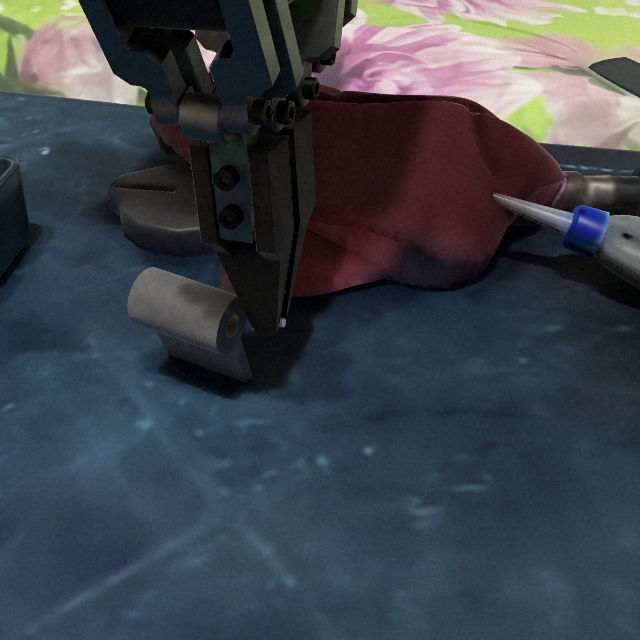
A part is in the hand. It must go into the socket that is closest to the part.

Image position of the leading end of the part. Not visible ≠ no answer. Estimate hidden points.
(251, 319)

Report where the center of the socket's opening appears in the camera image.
(232, 325)

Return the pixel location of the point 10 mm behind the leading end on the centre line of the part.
(281, 322)

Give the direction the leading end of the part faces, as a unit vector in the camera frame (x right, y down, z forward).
[-0.90, -0.08, 0.42]

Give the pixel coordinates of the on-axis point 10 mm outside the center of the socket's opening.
(263, 336)

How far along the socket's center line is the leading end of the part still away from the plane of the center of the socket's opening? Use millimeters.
3.0 mm

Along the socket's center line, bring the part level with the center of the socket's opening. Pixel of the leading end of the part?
(242, 316)

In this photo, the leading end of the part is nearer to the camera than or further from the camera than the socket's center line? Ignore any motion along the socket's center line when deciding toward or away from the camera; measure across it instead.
further

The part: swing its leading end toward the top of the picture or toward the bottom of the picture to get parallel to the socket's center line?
up

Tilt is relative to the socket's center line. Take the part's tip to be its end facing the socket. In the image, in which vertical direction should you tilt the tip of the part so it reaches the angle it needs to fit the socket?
Up

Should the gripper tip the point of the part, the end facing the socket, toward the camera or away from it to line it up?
Toward the camera

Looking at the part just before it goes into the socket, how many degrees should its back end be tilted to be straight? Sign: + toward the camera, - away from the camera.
-7°
